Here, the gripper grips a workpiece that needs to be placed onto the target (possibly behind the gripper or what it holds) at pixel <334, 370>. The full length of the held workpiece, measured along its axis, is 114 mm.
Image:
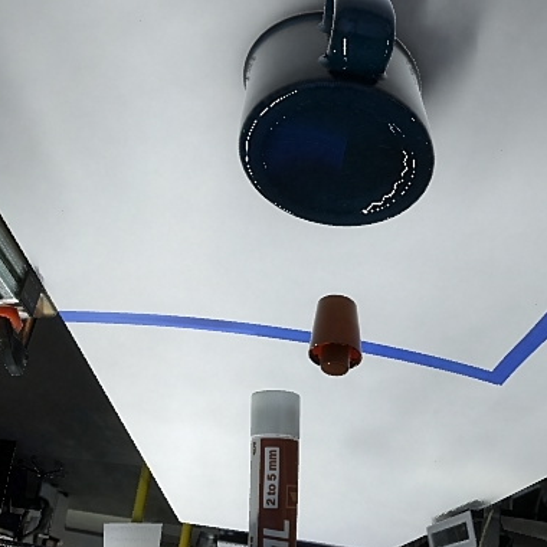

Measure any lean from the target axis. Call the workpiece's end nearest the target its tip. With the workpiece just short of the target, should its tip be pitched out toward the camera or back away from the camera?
Back away from the camera

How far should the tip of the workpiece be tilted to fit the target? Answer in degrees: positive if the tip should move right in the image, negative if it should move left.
+5.1°

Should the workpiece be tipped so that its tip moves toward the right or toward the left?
Its tip should move toward the right.

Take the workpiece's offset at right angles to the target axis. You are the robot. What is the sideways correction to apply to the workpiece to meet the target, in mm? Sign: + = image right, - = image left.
+20.0 mm

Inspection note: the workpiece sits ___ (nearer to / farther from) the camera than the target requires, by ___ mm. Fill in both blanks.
Farther from, 11.3 mm

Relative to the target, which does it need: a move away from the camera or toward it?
toward

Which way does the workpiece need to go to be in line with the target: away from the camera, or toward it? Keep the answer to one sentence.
It needs to go toward the camera.
